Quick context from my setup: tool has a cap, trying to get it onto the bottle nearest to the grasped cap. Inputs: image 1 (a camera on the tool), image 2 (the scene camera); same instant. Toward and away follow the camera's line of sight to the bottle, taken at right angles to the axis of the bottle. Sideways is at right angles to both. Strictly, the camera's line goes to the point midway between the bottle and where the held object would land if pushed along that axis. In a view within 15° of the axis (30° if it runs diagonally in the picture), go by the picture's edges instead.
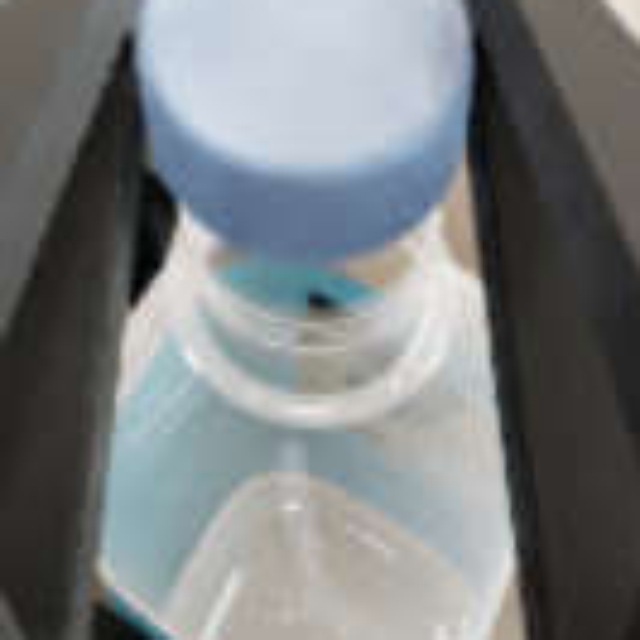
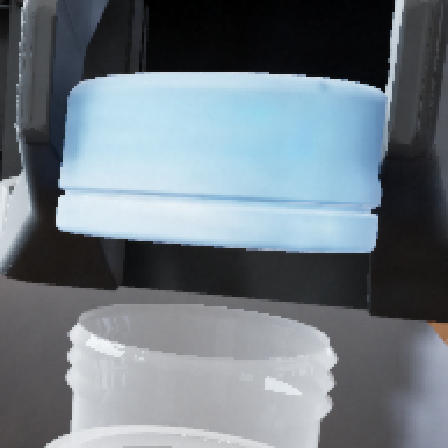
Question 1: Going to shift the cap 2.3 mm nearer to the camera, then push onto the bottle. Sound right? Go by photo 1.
Not yet. Swing the cap's rear end 5.2 deg further from the camera, pivoting on its leading end. Then make that move, and guide it straight on.
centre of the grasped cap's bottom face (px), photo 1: [304, 116]
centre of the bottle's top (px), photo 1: [307, 196]
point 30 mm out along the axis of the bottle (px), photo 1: [304, 3]
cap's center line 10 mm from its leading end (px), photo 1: [302, 60]
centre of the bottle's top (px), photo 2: [198, 333]
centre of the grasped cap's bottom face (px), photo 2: [207, 240]
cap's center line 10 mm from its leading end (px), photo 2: [216, 143]
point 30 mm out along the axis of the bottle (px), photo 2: [224, 48]
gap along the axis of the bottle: 10.4 mm
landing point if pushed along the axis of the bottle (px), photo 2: [198, 338]
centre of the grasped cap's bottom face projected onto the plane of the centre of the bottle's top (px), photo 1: [305, 176]
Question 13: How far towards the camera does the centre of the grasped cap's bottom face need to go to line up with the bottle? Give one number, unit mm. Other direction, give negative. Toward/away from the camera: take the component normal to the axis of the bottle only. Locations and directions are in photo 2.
-2.3
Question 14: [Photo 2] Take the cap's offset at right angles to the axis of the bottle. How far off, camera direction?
2.3 mm too close to the camera.
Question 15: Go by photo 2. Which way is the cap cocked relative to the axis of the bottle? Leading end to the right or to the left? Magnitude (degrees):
0.6 deg left
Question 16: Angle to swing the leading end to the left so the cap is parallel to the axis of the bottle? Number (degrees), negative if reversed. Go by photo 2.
-0.6
